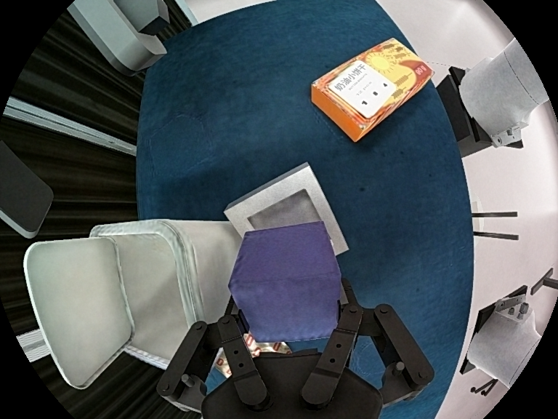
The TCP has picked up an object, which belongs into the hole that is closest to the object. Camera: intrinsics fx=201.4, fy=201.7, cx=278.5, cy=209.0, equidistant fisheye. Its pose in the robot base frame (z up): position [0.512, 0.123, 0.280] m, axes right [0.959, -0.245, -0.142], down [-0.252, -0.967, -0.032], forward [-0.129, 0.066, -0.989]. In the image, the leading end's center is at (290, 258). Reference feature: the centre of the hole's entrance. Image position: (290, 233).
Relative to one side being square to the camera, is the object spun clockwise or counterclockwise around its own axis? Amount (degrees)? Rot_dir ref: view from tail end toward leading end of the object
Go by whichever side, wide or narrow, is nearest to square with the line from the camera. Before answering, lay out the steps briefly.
Across its leading end, its midline runs from (254, 262) to (325, 253)
Square to the camera, that would run from (254, 258) to (325, 256)
So it's rolled about 7° counterclockwise
Answer: 7° counterclockwise

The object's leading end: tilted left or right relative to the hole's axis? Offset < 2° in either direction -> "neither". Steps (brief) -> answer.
Leading end at (290, 258)
50 mm back along its center line: (290, 297)
If it were straight, that would be at (291, 296)
The difference has a component of 0.5 px left
At about 1.32 px/mm, that's 0.5 / 1.32 = 0.4 mm
Its tail end leans asin(0.4 / 50) = 0° that way
Answer: neither

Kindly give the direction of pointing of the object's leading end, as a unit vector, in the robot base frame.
[0.01, 0.44, -0.90]

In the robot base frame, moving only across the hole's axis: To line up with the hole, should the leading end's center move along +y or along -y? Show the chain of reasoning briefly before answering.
Move right ≈ 1.2 mm, along [0.98, -0.20, -0.09]
Move farther from the camera ≈ -11.8 mm, along [-0.22, -0.88, -0.42]
y: 1.2 × -0.2 + -11.8 × -0.88 = 10.1 mm
Answer: +y

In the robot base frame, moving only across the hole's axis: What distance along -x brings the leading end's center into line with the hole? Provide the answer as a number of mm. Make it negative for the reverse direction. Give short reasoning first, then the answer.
Move right ≈ 1.2 mm, along [0.98, -0.20, -0.09]
Move farther from the camera ≈ -11.8 mm, along [-0.22, -0.88, -0.42]
x: 1.2 × 0.98 + -11.8 × -0.22 = 3.8 mm
Answer: -3.8

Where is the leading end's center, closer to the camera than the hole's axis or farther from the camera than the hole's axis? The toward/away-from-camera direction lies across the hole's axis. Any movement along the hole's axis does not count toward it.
farther

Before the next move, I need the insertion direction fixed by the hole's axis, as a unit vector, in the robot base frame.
[0.00, 0.43, -0.90]

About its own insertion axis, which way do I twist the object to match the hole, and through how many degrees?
Counterclockwise, through 19 degrees.

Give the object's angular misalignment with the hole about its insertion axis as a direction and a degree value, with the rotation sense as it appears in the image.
clockwise 19 deg

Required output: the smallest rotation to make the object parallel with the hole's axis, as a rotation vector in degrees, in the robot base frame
[-1, 1, 0]
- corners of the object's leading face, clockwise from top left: (245, 230), (323, 219), (327, 279), (262, 287)
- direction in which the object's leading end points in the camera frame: [0.03, -0.40, 0.92]
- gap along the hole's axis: 27.5 mm
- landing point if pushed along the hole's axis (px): (289, 242)
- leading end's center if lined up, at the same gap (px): (290, 248)
